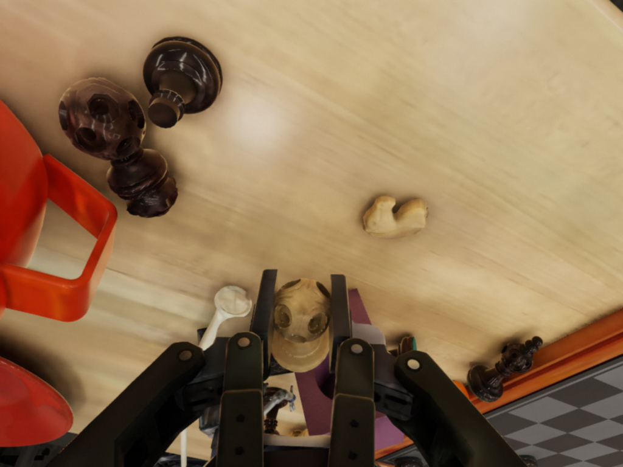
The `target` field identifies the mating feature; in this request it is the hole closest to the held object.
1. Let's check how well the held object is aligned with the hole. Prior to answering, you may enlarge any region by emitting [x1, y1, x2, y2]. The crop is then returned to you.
[210, 160, 470, 420]
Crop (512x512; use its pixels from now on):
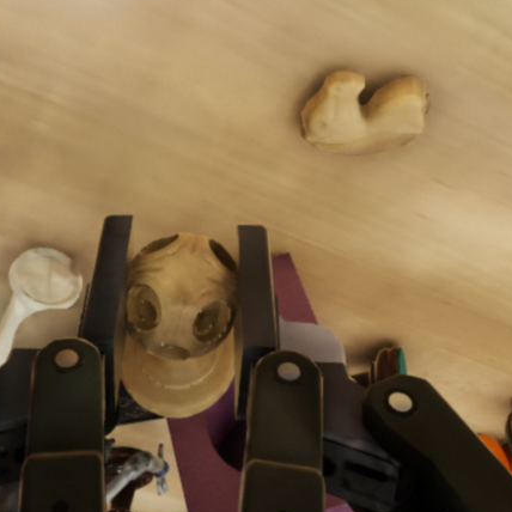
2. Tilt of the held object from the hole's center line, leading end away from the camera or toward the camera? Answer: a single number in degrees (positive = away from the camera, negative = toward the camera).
14
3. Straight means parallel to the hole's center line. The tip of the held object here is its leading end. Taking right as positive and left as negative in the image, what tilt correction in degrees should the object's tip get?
7°
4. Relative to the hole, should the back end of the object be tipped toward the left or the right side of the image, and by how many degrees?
Toward the left side, 7 degrees
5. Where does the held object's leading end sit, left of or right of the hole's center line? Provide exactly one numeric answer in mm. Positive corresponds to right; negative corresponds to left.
-21
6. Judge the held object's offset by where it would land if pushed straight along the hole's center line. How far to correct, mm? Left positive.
-21 mm
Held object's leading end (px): (178, 358)
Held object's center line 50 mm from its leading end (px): (184, 285)
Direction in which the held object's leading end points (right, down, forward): [-0.05, 0.52, 0.85]
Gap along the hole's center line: 36 mm
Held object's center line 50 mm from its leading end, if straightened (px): (148, 239)
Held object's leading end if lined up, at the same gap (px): (258, 351)
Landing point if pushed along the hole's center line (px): (194, 423)
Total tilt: 16°
